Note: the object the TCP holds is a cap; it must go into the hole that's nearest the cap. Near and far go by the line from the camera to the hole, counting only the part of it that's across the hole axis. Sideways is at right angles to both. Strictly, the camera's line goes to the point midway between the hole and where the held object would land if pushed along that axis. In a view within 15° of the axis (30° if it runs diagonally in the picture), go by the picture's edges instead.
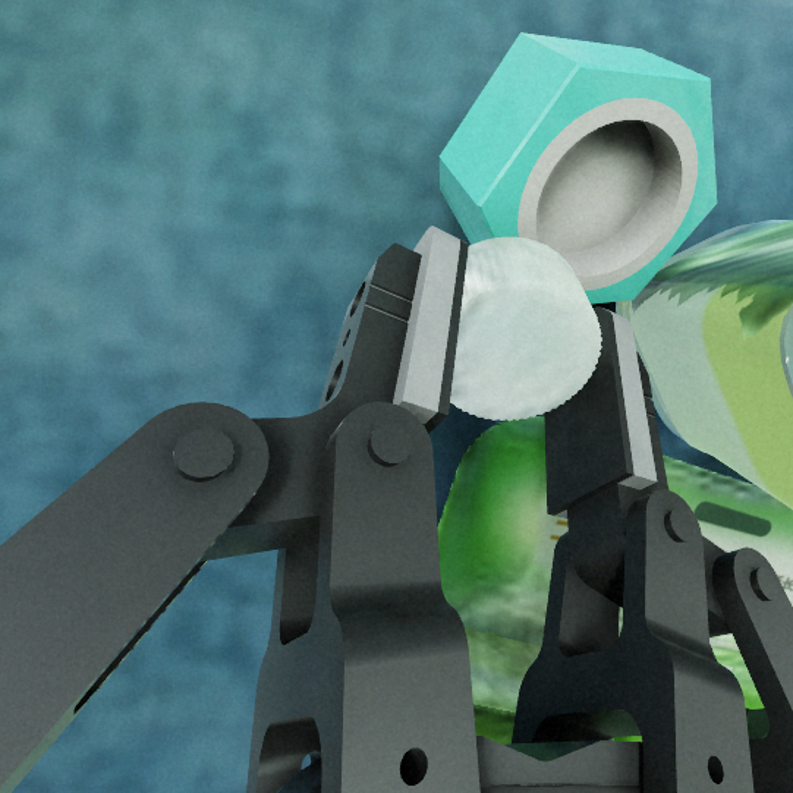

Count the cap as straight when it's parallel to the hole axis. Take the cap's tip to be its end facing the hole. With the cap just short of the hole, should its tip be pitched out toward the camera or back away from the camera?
Out toward the camera
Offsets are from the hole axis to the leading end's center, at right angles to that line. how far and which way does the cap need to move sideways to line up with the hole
30.4 mm right
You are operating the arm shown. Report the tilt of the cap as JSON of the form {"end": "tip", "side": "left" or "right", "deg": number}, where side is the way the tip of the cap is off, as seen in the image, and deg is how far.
{"end": "tip", "side": "right", "deg": 7.6}
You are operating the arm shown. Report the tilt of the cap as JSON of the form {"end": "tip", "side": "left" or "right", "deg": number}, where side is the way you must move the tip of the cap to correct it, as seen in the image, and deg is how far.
{"end": "tip", "side": "left", "deg": 7.6}
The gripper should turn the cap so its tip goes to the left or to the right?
So the tip goes to the left.
